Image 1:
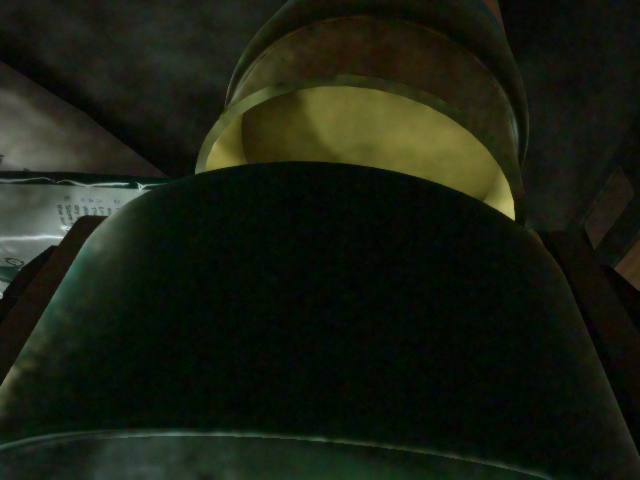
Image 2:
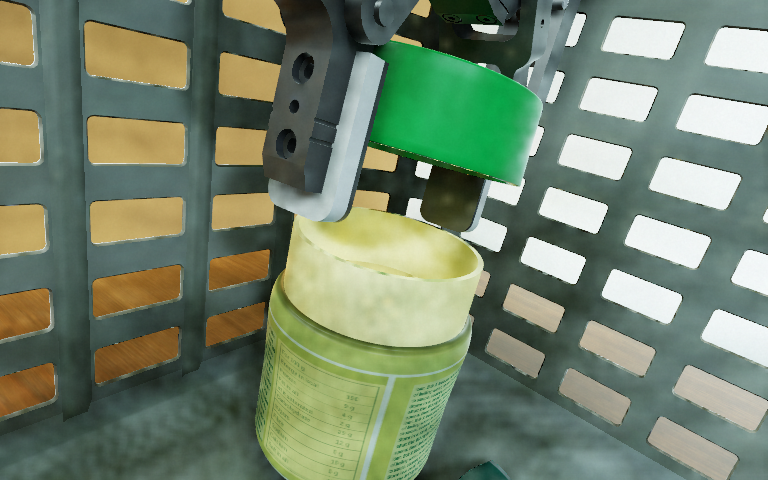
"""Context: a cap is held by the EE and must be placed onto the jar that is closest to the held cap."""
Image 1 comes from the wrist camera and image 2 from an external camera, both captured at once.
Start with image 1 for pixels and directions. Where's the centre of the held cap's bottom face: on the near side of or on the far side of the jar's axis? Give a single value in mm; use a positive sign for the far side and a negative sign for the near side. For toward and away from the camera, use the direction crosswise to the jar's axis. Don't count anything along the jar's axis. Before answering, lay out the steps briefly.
Image 1: leading end at (316, 354), jar at (348, 229)
Image 2: leading end at (407, 155), jar at (389, 237)
Let g be the gap along the axis, d the offset away from image 1's camera, and s the offset to the right in image 1
s ≈ -0.4 mm
In image 1 it looks 19.1 mm out along the axis: 0.73 g + 0.68 d = 19.1
In image 2 it looks 25.3 mm out along the axis: 0.95 g - 0.2 d + 0.24 s = 25.3
Solving: g = 26.6 mm, d = -0.5 mm
Answer: -0.5
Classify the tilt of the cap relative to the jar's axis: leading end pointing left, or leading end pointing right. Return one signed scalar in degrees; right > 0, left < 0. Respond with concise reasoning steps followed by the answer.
Leading end at (316, 354)
10 mm back along its center line: (311, 423)
If it were straight, that would be at (300, 423)
The difference has a component of 11.0 px right
At about 7.59 px/mm, that's 11.0 / 7.59 = 1.4 mm
Its back end leans asin(1.4 / 10) = 8° that way, so its leading end points left
Answer: -8
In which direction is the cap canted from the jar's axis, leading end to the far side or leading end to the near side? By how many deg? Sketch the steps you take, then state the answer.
Leading end at (316, 354)
10 mm back along its center line: (311, 423)
If it were straight, that would be at (300, 423)
The difference has a component of 1.7 px to the near side
At about 2.36 px/mm, that's 1.7 / 2.36 = 0.7 mm
Its back end leans asin(0.7 / 10) = 4° that way, so its leading end points to the far side
Answer: Far side, 4°
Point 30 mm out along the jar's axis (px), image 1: (314, 378)
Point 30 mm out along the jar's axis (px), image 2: (412, 145)
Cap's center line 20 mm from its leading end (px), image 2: (426, 89)
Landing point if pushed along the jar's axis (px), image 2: (387, 237)
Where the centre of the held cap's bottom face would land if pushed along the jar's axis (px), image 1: (346, 227)
